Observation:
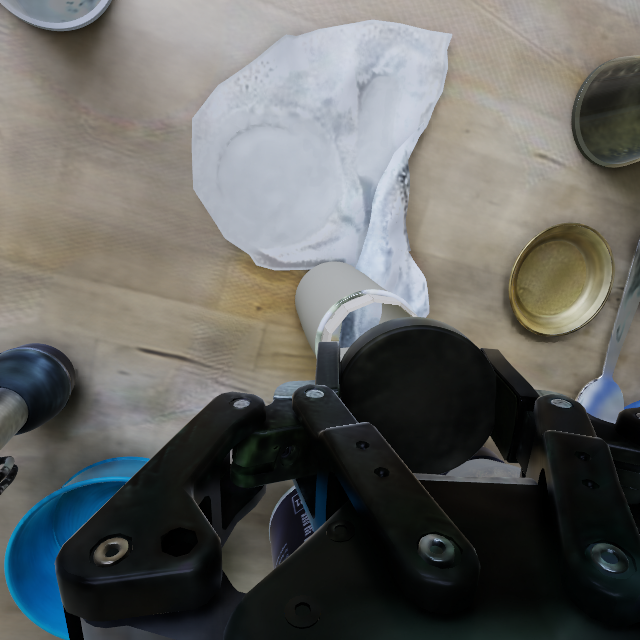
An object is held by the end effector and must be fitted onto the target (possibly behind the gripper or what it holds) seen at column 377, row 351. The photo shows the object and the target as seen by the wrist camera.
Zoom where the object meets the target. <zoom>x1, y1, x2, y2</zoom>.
<zoom>260, 220, 540, 500</zoom>
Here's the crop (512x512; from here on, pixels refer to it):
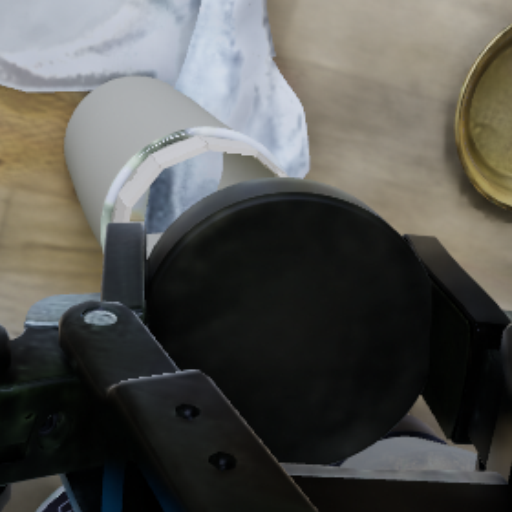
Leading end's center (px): (274, 310)
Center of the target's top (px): (214, 240)
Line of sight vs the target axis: 25 degrees
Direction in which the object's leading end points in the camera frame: [0.01, -0.21, 0.98]
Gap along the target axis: 39.3 mm
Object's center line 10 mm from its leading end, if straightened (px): (295, 333)
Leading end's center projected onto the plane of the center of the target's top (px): (212, 242)

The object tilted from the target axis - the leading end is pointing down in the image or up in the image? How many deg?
3 degrees down

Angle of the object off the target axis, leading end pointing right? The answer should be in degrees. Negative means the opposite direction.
+10

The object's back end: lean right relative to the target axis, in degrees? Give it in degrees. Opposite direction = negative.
-10
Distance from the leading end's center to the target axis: 0.6 mm
